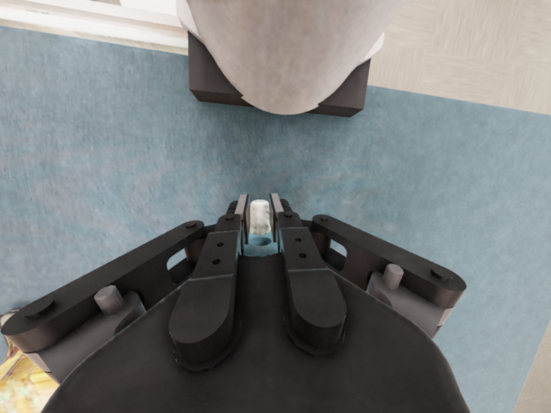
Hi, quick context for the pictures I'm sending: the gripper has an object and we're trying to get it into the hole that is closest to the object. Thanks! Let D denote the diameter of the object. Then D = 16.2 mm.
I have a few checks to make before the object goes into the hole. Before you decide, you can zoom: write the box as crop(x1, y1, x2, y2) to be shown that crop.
crop(230, 170, 330, 270)
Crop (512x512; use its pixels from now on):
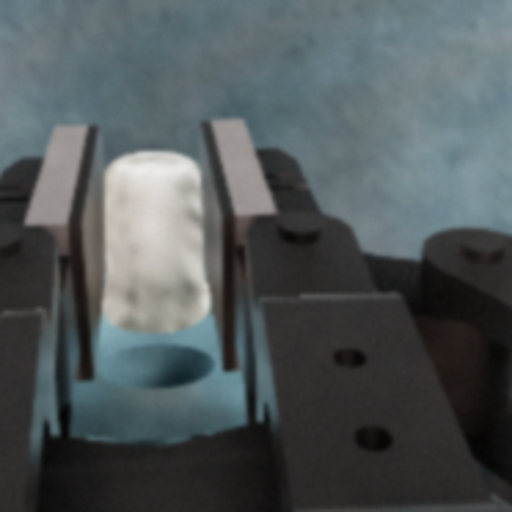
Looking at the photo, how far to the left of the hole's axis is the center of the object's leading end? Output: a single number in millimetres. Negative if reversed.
-0.1
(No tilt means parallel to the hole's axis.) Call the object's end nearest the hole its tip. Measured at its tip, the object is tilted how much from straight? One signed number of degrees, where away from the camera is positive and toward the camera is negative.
+8.9°
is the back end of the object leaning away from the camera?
no
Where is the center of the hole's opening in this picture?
(157, 365)
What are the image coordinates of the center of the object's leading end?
(156, 308)
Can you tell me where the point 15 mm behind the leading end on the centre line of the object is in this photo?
(153, 216)
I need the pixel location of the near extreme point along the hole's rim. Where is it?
(157, 388)
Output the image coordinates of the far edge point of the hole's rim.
(156, 344)
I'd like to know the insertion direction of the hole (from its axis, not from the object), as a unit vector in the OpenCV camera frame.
[0.00, 0.98, 0.18]
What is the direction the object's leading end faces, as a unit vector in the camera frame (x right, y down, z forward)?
[-0.01, 0.94, 0.33]
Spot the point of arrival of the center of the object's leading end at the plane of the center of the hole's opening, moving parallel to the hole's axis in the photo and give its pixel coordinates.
(157, 364)
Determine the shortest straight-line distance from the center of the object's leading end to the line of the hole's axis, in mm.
0.2
